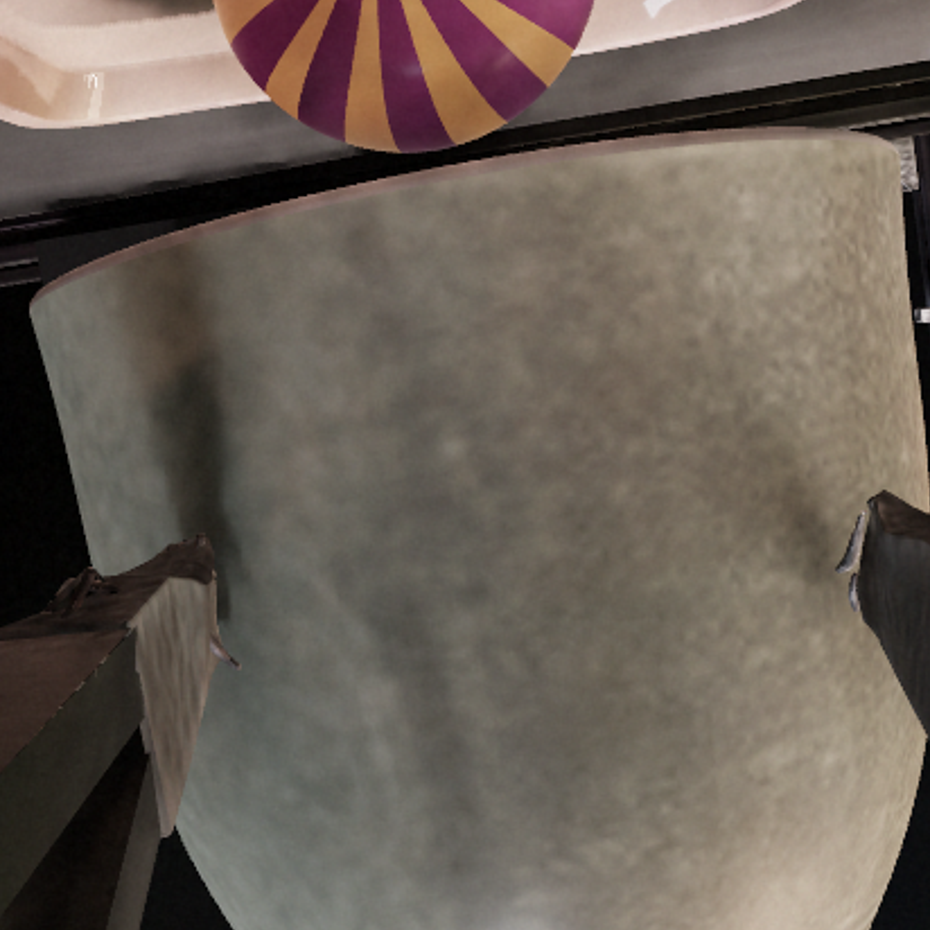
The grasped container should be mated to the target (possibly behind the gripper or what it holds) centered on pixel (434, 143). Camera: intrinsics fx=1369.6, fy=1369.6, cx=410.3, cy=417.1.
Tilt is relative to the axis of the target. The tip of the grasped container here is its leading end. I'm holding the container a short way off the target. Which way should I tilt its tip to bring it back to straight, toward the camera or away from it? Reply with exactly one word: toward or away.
toward

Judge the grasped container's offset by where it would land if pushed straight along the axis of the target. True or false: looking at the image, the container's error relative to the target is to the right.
True
